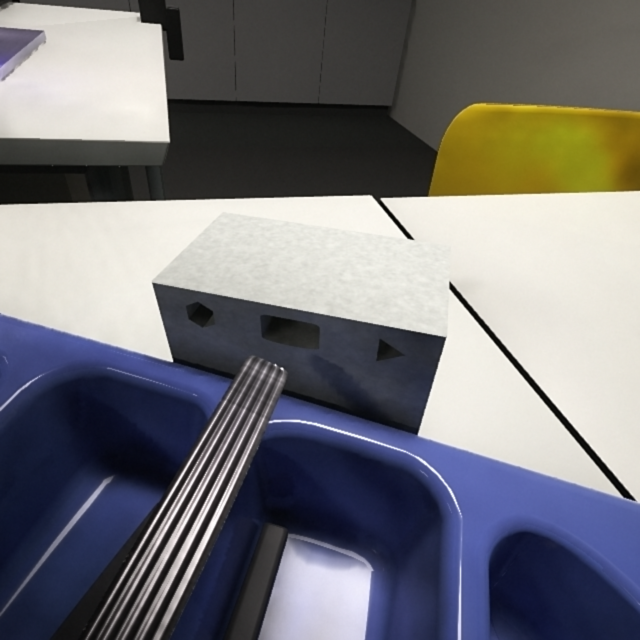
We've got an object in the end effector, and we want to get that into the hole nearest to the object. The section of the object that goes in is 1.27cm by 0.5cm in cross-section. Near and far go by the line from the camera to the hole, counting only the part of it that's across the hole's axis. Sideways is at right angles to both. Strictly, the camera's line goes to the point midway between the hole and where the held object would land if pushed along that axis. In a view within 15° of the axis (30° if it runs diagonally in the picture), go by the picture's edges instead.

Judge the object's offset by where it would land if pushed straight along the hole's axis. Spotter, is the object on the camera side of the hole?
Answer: Yes
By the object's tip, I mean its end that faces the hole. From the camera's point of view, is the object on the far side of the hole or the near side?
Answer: The near side
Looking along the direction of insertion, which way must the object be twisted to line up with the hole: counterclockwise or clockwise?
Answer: counterclockwise
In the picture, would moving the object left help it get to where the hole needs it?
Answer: No
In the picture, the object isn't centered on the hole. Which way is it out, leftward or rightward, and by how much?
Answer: Leftward, 1.2 mm
